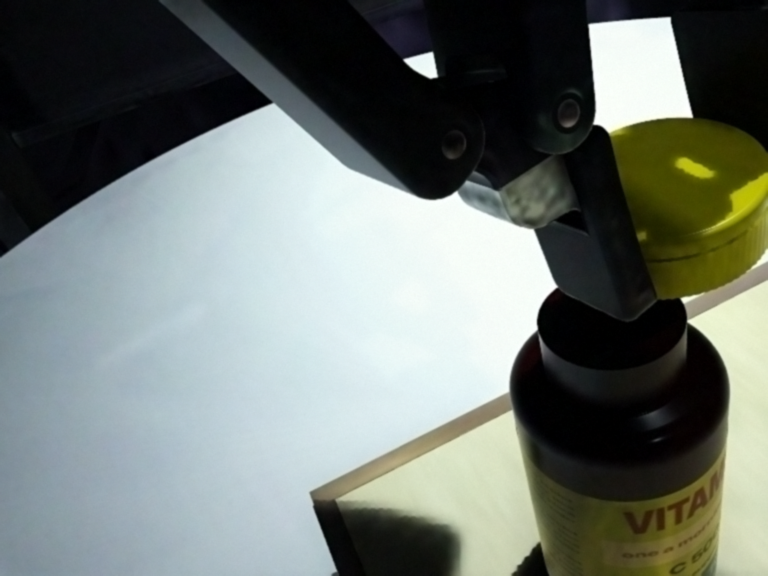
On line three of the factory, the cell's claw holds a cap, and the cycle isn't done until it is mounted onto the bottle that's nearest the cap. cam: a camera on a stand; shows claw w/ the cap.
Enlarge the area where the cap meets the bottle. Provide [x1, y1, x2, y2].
[358, 70, 768, 480]
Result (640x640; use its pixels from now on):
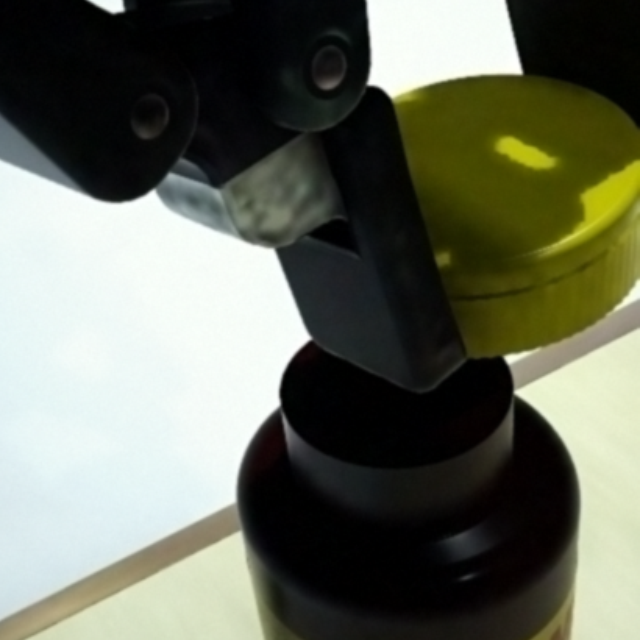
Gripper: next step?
Swing the cap's top 3° right and 4° away from the camera, pivoting on its bottom. Shift the cap 12 mm left and 6 mm towards the camera. Then guide it straight on.
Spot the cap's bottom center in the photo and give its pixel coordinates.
x=476, y=248
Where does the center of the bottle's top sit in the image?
x=392, y=385
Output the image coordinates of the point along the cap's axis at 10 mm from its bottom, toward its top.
x=471, y=190
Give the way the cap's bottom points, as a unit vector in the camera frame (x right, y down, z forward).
[0.32, 0.69, 0.65]
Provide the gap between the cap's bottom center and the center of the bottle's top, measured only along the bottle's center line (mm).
20 mm
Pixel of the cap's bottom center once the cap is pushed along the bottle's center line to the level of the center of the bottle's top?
x=477, y=356
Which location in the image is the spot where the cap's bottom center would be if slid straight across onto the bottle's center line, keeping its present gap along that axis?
x=384, y=279
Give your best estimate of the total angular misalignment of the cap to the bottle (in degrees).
6°
